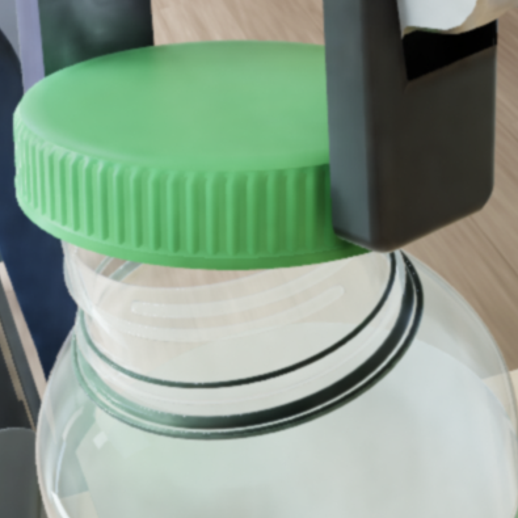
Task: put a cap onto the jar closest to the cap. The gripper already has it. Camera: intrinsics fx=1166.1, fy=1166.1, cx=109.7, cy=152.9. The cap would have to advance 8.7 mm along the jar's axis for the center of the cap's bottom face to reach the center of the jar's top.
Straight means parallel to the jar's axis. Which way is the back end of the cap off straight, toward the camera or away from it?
Away from the camera, by 7°.

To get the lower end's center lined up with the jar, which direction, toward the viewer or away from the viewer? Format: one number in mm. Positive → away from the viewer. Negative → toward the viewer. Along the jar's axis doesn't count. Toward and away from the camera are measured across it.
+11

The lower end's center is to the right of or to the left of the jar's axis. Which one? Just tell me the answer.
right

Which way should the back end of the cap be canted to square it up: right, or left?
It should be canted left.

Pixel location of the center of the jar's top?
(212, 195)

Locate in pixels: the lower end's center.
(230, 175)

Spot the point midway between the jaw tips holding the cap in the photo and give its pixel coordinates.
(241, 185)

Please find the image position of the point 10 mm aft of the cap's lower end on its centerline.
(229, 107)

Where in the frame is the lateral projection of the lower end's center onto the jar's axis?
(199, 146)

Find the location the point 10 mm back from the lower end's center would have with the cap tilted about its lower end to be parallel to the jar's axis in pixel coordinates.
(215, 112)

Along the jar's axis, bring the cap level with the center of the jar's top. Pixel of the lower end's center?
(242, 227)
